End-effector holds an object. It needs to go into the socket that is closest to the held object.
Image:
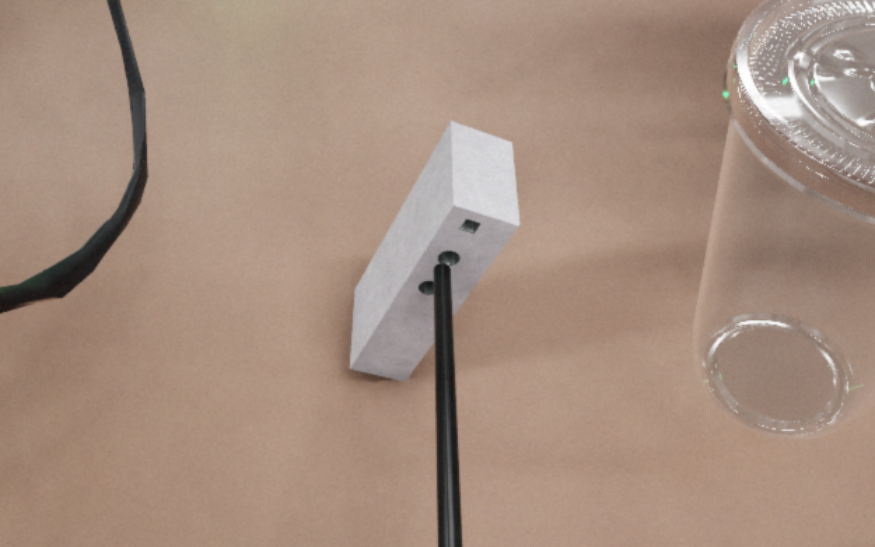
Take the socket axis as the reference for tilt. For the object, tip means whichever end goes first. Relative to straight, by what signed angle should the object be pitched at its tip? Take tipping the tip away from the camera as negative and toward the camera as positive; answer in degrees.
+13.3°
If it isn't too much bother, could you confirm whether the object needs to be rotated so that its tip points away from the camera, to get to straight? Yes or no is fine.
No
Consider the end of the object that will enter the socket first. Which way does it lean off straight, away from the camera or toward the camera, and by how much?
Away from the camera, 13.3°
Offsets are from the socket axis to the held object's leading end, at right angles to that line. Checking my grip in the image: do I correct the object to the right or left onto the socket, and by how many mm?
Right, 2 mm
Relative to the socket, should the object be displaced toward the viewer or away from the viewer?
Toward the viewer
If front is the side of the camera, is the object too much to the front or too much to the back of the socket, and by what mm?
Too much to the back, 2 mm.
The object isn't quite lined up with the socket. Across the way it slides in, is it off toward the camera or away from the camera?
away
